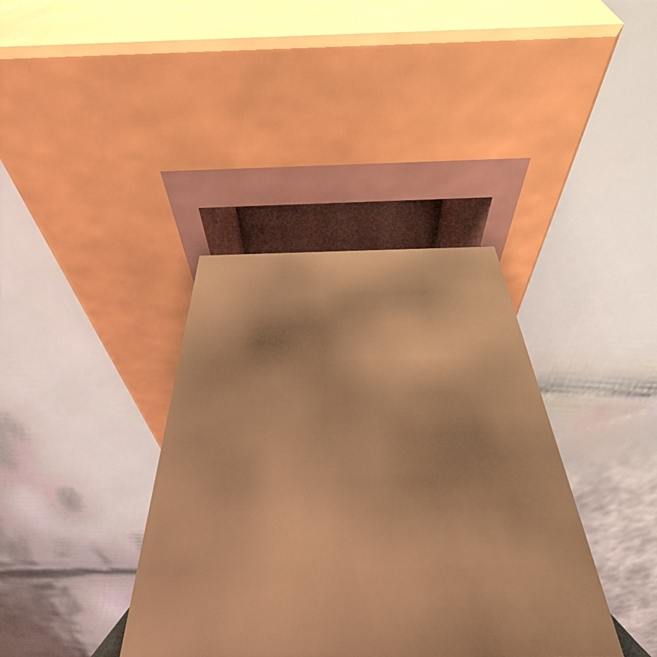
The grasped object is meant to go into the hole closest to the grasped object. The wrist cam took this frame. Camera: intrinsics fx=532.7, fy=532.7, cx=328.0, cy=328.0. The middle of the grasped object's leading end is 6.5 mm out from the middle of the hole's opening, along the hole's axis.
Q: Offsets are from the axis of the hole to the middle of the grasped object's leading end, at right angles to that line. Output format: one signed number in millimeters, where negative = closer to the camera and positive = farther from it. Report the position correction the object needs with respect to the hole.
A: -4
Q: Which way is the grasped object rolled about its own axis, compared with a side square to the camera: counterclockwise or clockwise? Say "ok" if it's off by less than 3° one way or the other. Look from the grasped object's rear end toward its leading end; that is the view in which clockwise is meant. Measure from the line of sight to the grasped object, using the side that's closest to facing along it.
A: ok
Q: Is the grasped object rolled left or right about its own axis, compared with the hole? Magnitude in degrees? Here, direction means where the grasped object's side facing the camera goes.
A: 0°
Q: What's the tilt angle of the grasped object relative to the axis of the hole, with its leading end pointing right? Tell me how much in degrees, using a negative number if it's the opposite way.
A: 1
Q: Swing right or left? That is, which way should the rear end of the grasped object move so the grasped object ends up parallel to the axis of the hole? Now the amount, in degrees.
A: Right, 1°
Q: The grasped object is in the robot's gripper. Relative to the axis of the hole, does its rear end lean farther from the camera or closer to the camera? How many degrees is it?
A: Farther, 1°
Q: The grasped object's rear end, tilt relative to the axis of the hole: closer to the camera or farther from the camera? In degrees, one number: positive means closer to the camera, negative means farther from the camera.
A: -1
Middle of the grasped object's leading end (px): [346, 382]
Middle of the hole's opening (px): [345, 348]
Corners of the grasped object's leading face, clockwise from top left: [199, 255], [494, 246], [434, 457], [259, 462]
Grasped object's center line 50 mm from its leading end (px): [357, 630]
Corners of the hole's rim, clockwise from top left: [198, 207], [492, 197], [433, 431], [257, 438]
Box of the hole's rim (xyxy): [198, 197, 492, 438]
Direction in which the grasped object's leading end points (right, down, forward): [-0.02, -0.77, 0.63]
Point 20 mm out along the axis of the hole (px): [350, 424]
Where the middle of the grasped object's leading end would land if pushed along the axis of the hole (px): [345, 359]
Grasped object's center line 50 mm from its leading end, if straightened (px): [361, 629]
